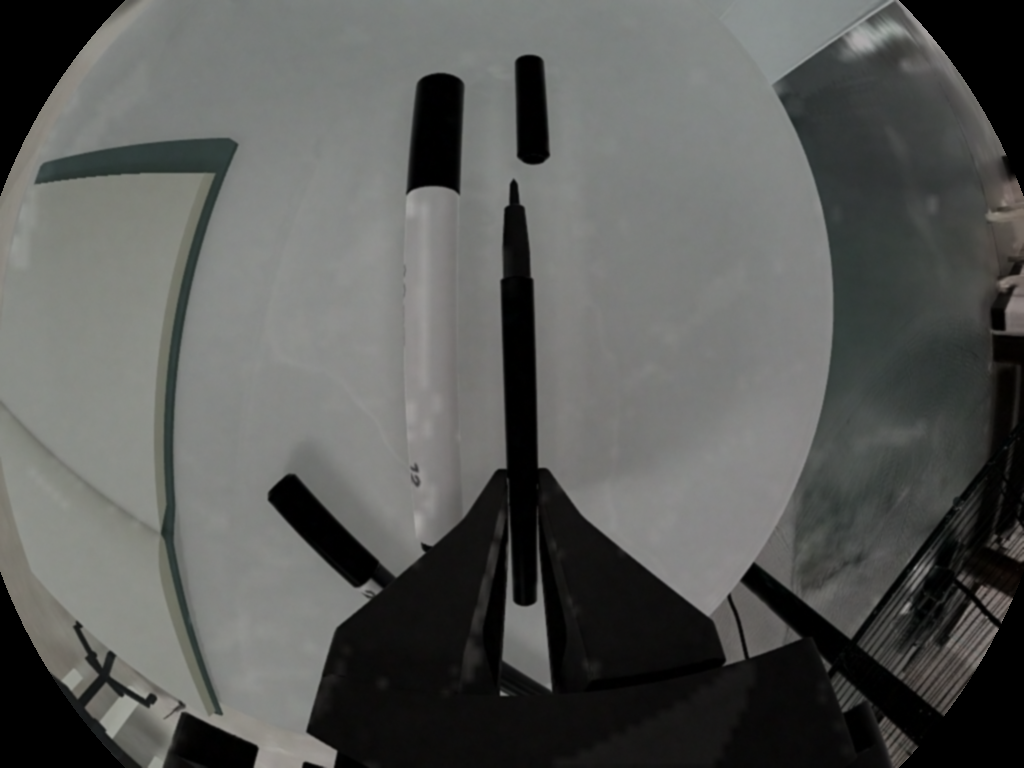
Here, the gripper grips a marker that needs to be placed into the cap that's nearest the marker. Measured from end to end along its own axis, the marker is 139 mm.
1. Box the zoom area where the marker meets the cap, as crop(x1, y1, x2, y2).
crop(420, 140, 560, 280)
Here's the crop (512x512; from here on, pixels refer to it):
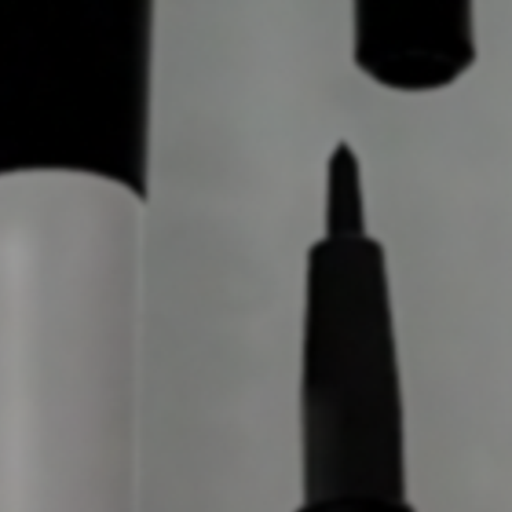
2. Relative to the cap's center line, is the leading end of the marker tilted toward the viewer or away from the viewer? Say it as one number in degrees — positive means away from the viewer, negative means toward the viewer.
-1
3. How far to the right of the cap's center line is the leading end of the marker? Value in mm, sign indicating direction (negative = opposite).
-6.2
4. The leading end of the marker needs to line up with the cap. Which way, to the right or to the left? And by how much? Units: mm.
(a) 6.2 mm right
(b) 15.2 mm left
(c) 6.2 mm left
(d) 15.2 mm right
a
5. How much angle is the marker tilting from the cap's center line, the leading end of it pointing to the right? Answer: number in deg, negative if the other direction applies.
-1
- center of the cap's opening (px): (415, 72)
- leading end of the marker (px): (342, 139)
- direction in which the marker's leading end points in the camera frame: [-0.03, -0.99, -0.12]
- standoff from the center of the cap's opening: 6.9 mm
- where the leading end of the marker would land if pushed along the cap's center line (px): (340, 69)
